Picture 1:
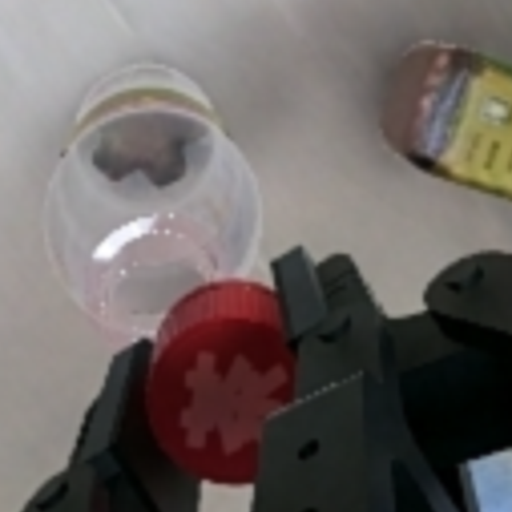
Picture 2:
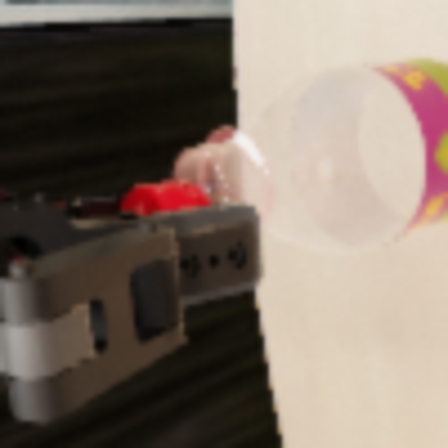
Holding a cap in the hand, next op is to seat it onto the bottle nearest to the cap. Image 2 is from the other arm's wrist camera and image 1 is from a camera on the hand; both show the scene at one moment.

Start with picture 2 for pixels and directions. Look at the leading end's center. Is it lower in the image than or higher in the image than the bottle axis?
lower
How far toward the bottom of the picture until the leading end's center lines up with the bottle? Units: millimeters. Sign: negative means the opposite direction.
-10.4
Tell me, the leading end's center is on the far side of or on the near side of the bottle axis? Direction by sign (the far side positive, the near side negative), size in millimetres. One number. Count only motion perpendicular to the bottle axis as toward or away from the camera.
-7.0
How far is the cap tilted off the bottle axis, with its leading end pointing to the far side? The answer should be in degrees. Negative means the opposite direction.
-5
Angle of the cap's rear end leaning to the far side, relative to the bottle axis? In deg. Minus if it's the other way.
5
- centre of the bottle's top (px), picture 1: (162, 316)
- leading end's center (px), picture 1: (234, 358)
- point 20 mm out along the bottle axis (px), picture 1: (167, 365)
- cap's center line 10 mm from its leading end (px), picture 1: (234, 386)
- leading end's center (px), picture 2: (189, 236)
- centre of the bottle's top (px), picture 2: (199, 193)
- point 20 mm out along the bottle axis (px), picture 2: (149, 205)
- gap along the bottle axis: 14.0 mm
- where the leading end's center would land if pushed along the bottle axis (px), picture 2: (223, 226)
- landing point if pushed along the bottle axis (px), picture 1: (225, 324)
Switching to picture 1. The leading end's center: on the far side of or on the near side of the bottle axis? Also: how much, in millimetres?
far side, 4.4 mm
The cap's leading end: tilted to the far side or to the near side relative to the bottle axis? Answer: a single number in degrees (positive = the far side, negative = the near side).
1
